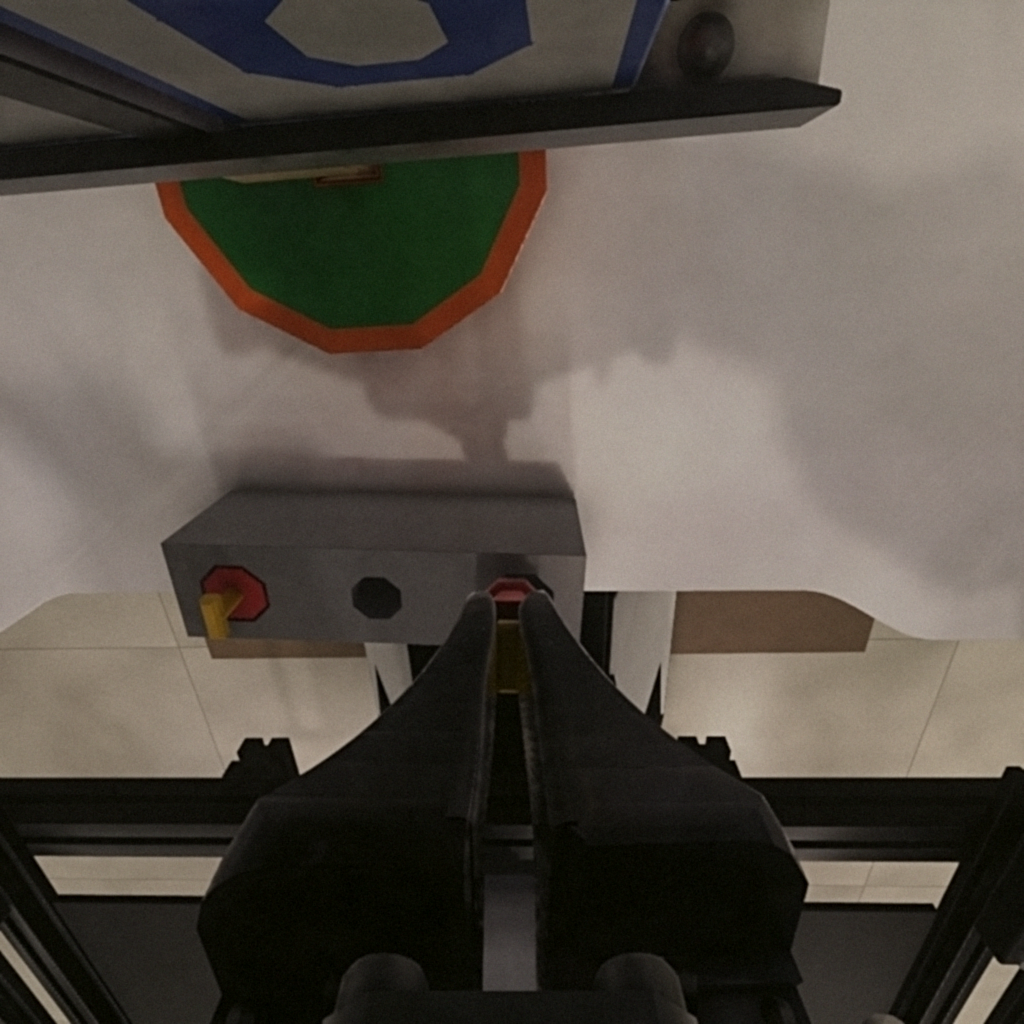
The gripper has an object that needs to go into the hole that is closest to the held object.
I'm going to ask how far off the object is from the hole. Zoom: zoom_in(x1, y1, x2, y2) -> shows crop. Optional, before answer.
zoom_in(350, 540, 710, 900)
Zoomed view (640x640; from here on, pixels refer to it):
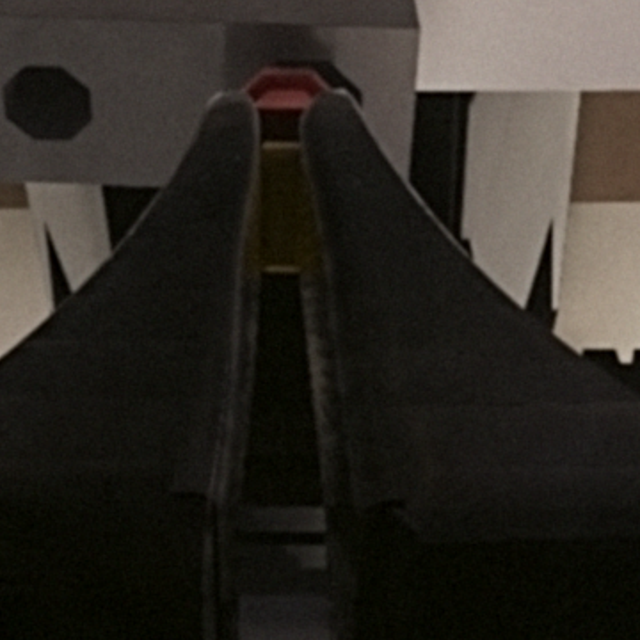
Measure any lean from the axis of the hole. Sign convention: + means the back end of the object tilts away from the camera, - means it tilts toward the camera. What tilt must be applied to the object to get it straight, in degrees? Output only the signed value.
+24
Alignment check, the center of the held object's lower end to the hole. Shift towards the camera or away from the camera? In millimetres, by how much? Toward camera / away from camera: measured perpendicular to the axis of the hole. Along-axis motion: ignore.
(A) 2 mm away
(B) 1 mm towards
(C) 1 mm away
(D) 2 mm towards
A
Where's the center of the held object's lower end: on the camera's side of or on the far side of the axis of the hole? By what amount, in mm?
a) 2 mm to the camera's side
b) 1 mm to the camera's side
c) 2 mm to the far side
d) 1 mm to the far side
a
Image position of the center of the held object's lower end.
(287, 121)
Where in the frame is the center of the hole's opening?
(302, 111)
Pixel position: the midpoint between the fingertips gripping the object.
(282, 157)
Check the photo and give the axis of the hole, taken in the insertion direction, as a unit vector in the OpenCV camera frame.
[0.03, -0.42, 0.91]
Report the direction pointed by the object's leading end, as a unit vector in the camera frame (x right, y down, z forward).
[0.01, -0.01, 1.00]
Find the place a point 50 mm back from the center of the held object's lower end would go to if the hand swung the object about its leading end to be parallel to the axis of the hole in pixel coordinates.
(274, 355)
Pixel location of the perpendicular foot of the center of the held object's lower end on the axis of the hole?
(301, 132)
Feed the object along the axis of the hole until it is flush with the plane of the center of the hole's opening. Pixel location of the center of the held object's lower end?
(288, 101)
